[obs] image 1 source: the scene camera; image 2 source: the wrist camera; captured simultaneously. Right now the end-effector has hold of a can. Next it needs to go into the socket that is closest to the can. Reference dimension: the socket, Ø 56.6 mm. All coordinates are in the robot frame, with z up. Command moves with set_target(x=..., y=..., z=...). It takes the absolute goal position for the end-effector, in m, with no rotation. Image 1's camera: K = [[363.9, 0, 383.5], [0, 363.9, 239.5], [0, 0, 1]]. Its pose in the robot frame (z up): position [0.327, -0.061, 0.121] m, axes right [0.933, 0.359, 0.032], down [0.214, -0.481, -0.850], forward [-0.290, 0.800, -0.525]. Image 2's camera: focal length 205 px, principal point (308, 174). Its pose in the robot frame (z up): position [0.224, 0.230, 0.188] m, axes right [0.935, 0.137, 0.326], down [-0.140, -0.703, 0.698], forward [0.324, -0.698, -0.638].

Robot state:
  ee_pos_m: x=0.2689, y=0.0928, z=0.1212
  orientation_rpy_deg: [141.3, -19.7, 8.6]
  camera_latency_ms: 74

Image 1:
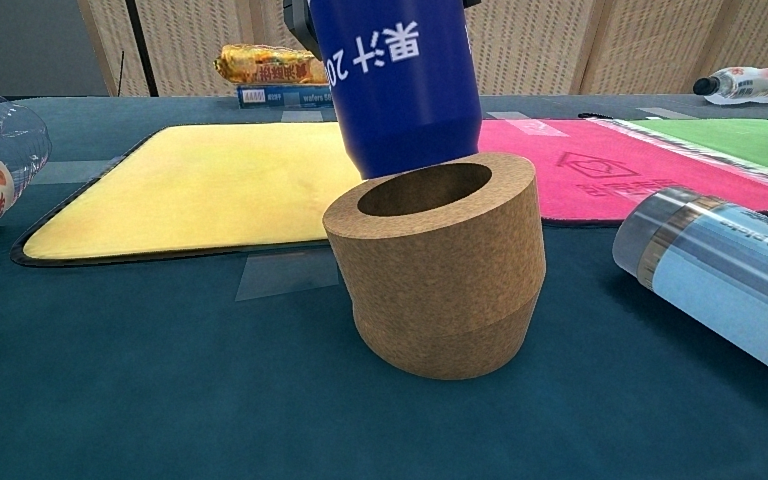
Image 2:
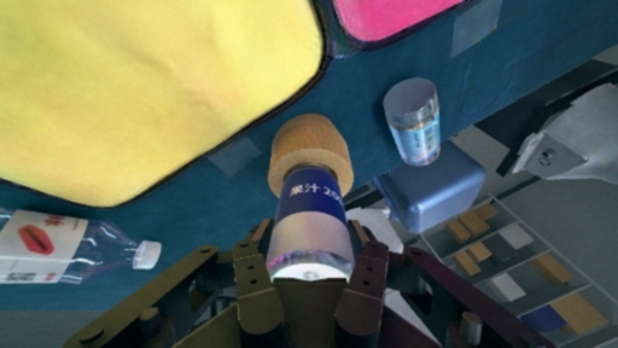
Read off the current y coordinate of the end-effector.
0.0928

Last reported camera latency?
74 ms
